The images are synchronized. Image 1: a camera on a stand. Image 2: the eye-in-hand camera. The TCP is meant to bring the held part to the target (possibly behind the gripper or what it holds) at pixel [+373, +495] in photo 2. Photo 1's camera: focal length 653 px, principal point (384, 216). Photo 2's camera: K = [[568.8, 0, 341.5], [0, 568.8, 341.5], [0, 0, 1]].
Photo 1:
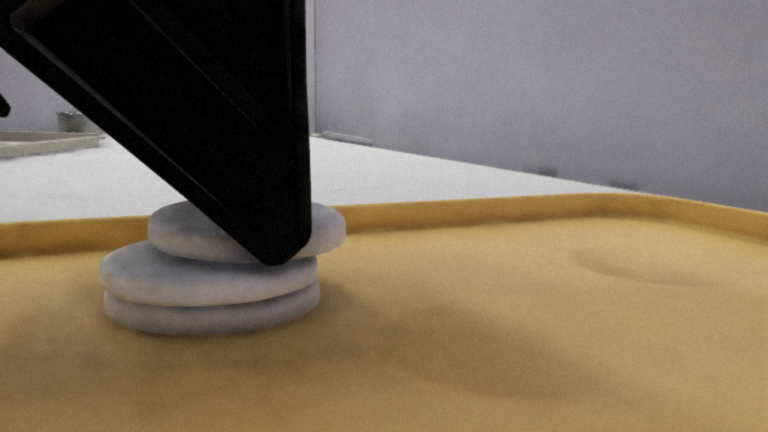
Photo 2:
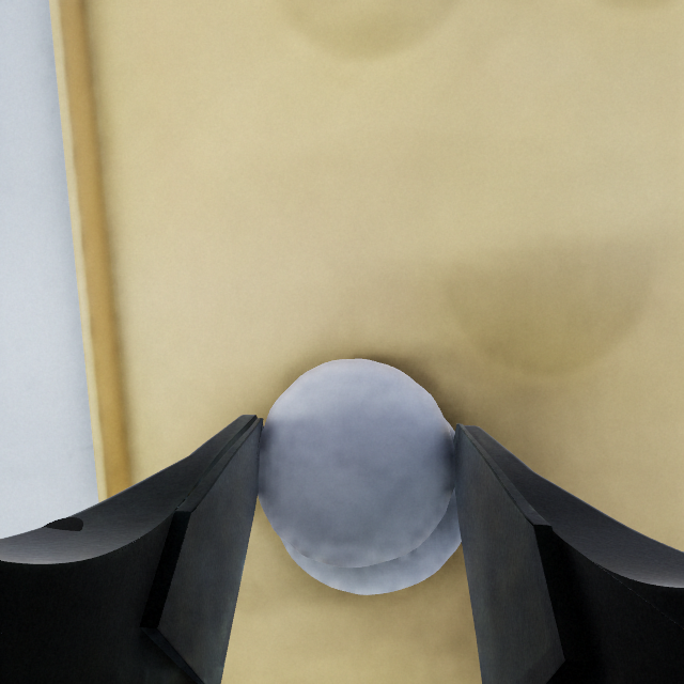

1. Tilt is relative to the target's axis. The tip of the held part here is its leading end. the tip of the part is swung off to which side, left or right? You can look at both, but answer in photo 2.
left

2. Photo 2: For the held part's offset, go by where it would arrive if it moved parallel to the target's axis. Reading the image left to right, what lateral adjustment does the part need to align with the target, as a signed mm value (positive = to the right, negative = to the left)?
+4.3 mm

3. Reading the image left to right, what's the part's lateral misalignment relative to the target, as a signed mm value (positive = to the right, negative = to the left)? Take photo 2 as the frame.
-4.3 mm

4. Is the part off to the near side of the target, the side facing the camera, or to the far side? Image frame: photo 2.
near
